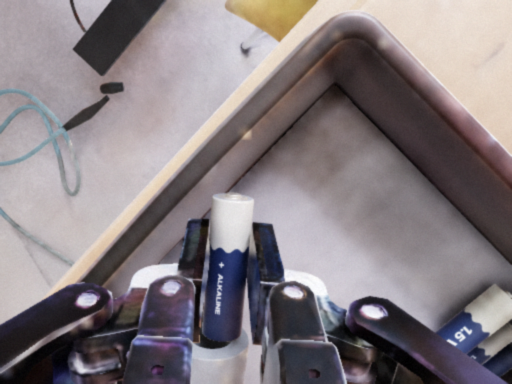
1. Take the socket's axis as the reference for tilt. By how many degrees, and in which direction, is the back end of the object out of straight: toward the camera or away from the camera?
3°, away from the camera

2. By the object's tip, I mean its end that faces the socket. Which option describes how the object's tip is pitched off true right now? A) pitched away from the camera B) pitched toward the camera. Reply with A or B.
B

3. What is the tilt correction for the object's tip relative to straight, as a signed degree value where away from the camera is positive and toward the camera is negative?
+3°

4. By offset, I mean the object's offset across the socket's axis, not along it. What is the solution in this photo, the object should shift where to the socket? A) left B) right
A
